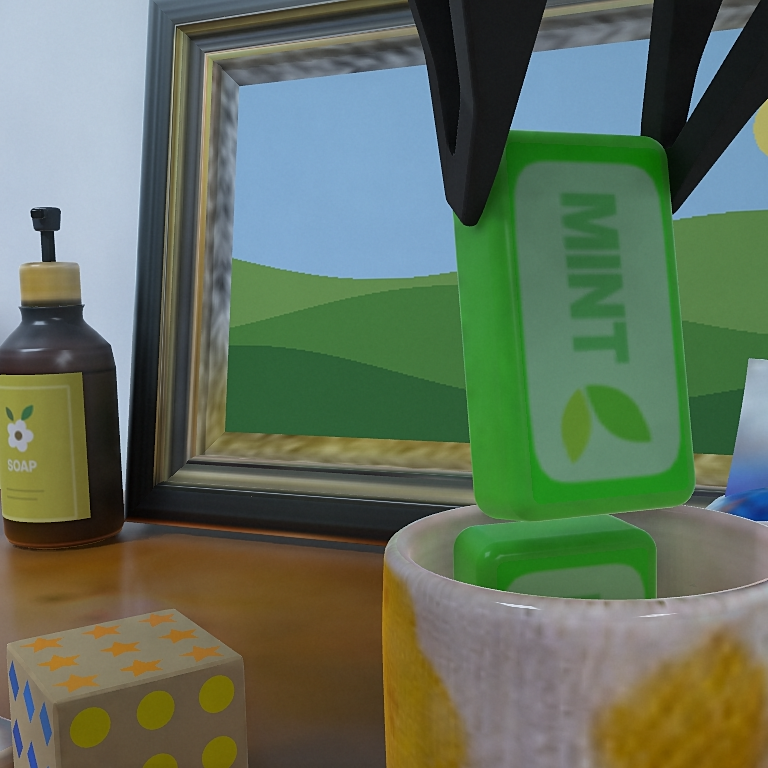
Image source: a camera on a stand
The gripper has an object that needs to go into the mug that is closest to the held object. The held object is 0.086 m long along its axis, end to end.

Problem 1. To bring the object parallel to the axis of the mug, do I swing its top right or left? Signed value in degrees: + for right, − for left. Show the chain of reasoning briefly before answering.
Bottom at (586, 513)
50 mm back along its center line: (568, 296)
If it were straight, that would be at (585, 293)
The difference has a component of 16.9 px left
At about 4.48 px/mm, that's 16.9 / 4.48 = 3.8 mm
Its top leans asin(3.8 / 50) = 4° that way, so its bottom points right
=> 4

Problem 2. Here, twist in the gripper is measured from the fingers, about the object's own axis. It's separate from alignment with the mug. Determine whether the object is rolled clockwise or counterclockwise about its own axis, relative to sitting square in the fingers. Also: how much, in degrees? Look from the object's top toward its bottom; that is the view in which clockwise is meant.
Counterclockwise, 6 deg

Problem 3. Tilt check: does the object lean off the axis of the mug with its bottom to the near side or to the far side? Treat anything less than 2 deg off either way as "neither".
Near side
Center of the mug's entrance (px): (588, 539)
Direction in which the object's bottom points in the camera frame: [0.07, 1.00, -0.06]
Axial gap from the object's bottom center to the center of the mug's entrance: 6.3 mm
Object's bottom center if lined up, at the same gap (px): (588, 513)
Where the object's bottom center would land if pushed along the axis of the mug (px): (586, 539)
